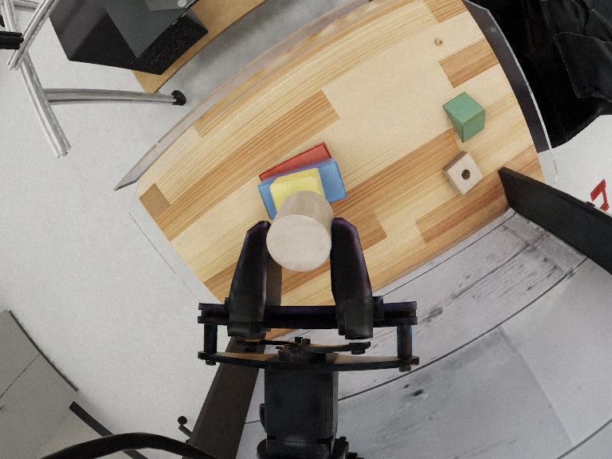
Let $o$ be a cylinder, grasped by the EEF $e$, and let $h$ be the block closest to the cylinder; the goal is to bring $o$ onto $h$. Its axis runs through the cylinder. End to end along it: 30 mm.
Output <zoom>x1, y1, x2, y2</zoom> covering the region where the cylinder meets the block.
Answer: <zoom>230, 130, 370, 270</zoom>
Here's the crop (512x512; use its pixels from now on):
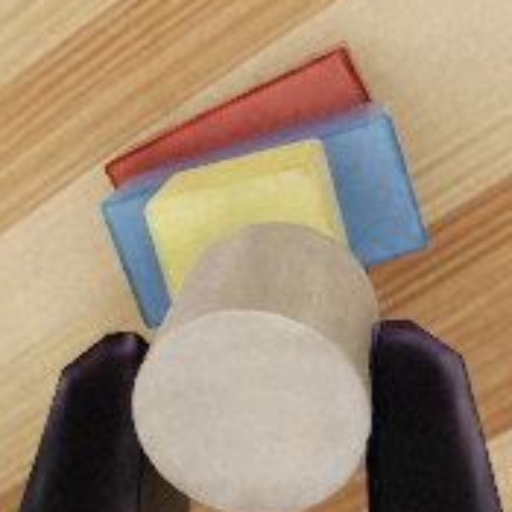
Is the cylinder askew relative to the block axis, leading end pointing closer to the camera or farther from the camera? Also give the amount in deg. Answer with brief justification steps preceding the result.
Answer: If it were straight, the cylinder would be seen about 19° from end-on
It's seen about 26° from end-on
Its tail end leans 26 - 19 = 7° farther from the camera, so its leading end points closer to the camera
=> Closer, 7 degrees
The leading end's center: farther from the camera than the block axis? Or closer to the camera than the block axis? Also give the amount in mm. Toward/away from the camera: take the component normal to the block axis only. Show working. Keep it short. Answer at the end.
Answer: Leading end at [279, 313], block at [249, 265]
Gap along the axis ≈ 28.4 mm
Pushed straight on, it lands at [291, 260]
Its miss has a component of 16.8 px closer to the camera
Scale that way ≈ 5.69 px/mm
Offset = 16.8 / 5.69 = 3.0 mm
=> Closer, 3.0 mm
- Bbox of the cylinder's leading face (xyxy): [181, 220, 378, 399]
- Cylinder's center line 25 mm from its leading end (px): [255, 400]
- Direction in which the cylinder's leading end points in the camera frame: [0.12, -0.46, 0.88]
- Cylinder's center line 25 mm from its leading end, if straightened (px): [263, 379]
